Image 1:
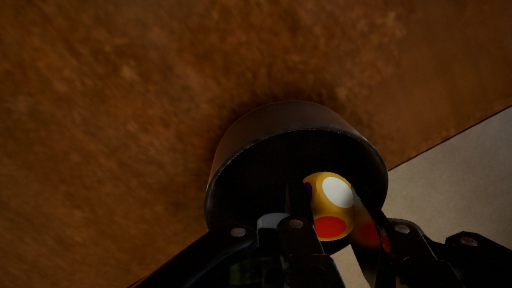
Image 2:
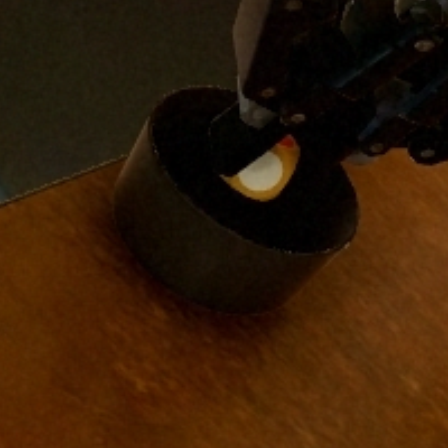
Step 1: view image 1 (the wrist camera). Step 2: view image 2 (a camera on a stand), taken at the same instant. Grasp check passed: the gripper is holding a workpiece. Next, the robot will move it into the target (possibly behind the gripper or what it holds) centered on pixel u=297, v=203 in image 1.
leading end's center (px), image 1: [322, 186]
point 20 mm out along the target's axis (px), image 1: [306, 235]
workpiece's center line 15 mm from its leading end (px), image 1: [326, 214]
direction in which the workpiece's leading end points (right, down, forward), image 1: [0.03, -0.69, 0.73]
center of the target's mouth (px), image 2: [254, 171]
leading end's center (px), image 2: [241, 183]
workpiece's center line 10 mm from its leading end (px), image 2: [257, 160]
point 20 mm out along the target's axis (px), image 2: [283, 131]
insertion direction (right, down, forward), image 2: [-0.56, 0.67, 0.49]
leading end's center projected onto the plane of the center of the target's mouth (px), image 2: [238, 188]
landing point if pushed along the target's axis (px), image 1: [321, 183]
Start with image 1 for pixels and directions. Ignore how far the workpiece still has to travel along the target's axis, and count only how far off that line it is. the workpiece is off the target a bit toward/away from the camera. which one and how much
toward, 7.0 mm
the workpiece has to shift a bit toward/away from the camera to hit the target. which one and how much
away, 7.0 mm
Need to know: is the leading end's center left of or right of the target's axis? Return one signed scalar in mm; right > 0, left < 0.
13.3
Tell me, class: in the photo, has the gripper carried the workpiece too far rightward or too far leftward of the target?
It has carried it too far rightward.
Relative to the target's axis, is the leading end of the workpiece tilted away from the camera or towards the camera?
towards
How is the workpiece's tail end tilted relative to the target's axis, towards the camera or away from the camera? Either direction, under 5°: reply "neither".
away
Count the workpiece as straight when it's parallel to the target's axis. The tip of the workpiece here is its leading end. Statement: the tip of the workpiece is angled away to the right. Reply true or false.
true
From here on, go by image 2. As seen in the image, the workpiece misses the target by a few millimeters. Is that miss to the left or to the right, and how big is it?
To the left, 0.9 mm
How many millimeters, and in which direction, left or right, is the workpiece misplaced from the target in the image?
0.9 mm, left
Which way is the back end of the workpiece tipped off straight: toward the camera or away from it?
The back end is tipped away from the camera.
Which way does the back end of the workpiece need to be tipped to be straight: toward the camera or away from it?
The back end needs to be tipped toward the camera.
